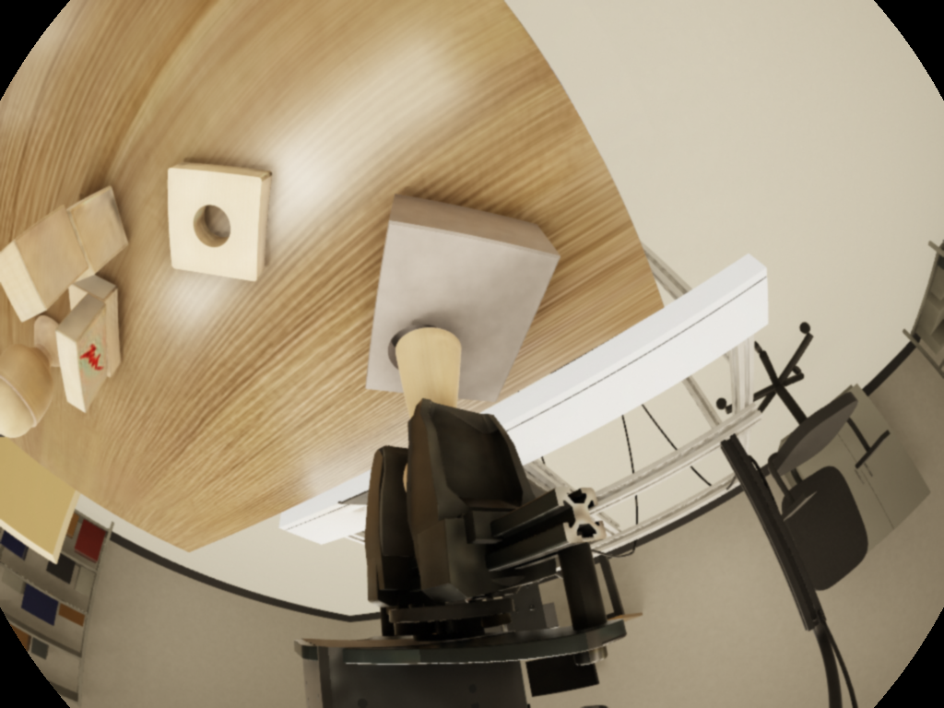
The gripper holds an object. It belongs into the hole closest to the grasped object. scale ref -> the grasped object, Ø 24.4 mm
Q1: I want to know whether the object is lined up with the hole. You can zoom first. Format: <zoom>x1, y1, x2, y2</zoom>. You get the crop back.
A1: <zoom>370, 280, 520, 430</zoom>
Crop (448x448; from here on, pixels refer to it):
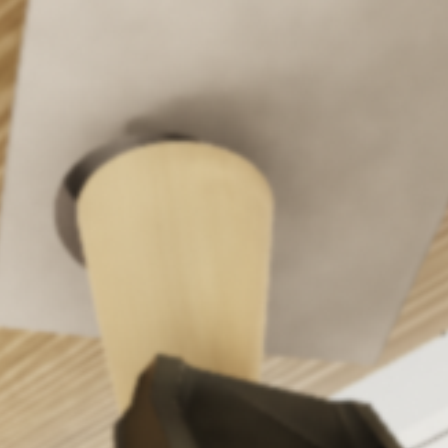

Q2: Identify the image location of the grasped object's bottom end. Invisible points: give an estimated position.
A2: (175, 209)

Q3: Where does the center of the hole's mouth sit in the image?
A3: (155, 215)

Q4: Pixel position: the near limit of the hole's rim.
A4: (151, 132)

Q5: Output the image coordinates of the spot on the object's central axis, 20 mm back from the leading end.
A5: (184, 344)

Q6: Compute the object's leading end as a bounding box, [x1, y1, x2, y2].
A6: [77, 140, 272, 270]

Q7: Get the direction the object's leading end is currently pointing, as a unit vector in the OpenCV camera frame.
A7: [-0.12, -0.76, 0.64]

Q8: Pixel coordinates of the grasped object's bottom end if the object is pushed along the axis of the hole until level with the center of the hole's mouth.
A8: (173, 185)

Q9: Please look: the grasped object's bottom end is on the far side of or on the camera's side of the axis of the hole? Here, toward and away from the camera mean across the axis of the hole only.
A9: Camera's side

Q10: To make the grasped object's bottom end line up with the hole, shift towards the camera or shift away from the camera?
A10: Away

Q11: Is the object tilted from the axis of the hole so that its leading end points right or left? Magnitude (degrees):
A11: Left, 0.4°

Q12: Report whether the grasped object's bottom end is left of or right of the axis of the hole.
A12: Right

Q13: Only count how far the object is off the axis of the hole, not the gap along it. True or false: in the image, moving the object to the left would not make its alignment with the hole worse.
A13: True

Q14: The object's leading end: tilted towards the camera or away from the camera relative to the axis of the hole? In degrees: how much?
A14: Towards, 8.8°

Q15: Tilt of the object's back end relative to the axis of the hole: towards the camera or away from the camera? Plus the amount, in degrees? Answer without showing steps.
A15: Away, 8.8°
